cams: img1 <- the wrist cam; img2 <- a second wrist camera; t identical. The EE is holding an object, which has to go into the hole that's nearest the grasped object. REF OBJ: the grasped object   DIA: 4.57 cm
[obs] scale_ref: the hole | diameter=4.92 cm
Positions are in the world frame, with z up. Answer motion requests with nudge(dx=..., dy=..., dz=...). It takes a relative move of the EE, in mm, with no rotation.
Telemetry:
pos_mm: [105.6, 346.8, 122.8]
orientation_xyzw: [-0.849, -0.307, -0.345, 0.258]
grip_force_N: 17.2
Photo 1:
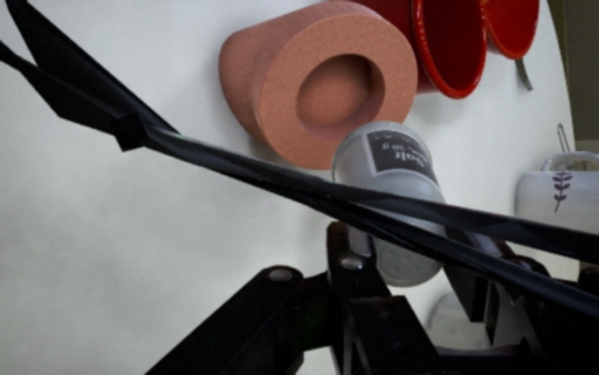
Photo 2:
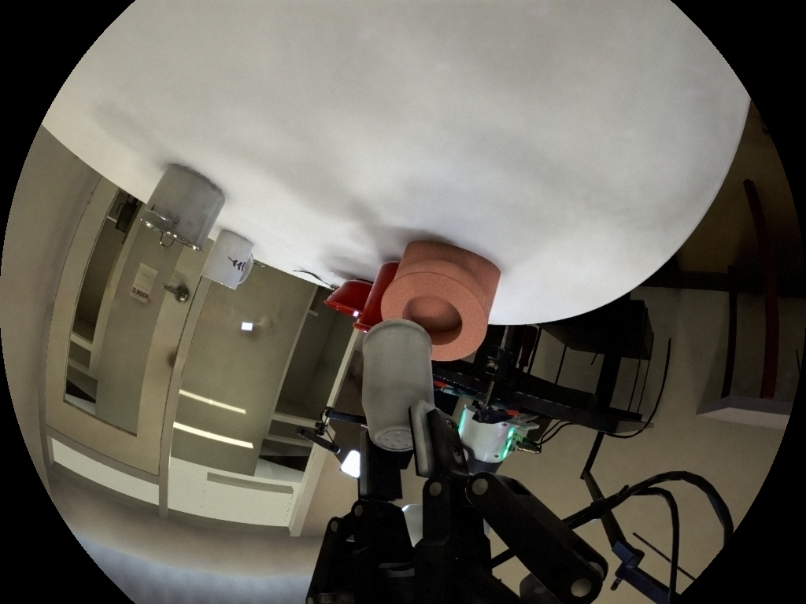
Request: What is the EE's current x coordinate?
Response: 105.6
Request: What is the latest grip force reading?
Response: 17.2 N
